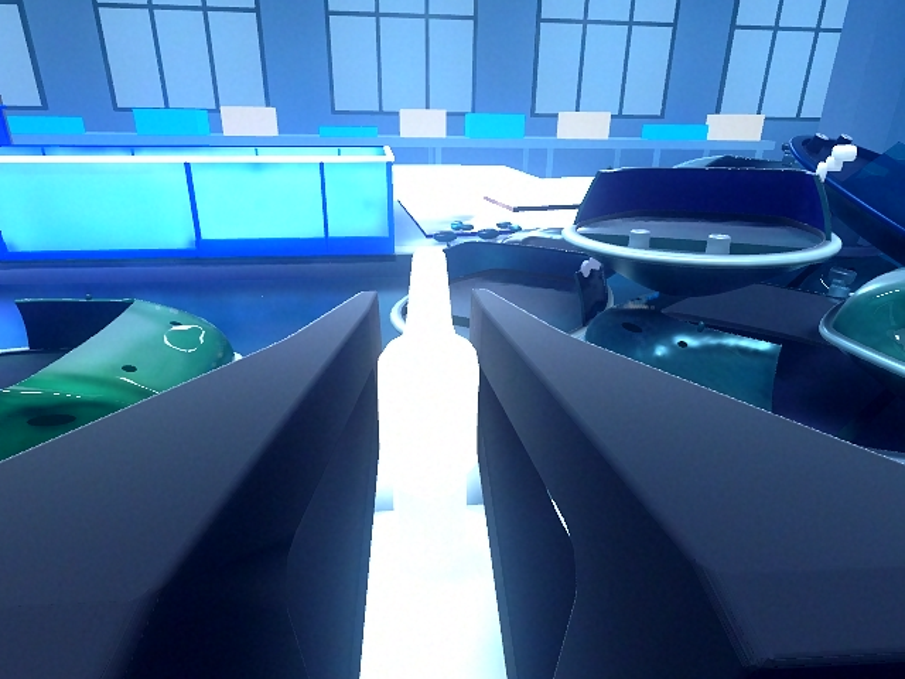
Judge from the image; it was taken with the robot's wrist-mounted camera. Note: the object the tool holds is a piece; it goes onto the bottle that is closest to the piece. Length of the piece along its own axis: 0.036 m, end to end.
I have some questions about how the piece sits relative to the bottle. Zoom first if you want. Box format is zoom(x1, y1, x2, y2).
zoom(250, 259, 670, 679)
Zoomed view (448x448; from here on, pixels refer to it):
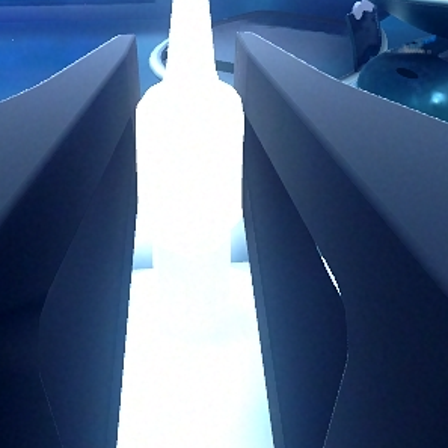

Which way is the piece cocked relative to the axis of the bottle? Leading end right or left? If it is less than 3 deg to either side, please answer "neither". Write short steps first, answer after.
Leading end at [190, 207]
30 mm back along its center line: [185, 31]
If it were straight, that would be at [189, 29]
The difference has a component of 4.4 px left
At about 7.03 px/mm, that's 4.4 / 7.03 = 0.6 mm
Its tail end leans asin(0.6 / 30) = 1° that way, so its leading end points right
Final answer: neither

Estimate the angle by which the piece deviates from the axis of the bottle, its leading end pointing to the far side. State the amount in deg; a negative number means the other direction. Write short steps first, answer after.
Leading end at [190, 207]
30 mm back along its center line: [185, 31]
If it were straight, that would be at [189, 29]
The difference has a component of 2.1 px to the near side
At about 1.95 px/mm, that's 2.1 / 1.95 = 1.1 mm
Its tail end leans asin(1.1 / 30) = 2° that way, so its leading end points to the far side
Final answer: 2
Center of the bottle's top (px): [190, 230]
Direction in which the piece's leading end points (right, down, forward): [0.01, 0.92, 0.40]
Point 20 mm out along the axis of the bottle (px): [190, 120]
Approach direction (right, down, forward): [-0.01, 0.93, 0.37]
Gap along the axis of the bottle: 4.5 mm
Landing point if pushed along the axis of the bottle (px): [190, 231]
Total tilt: 2 deg
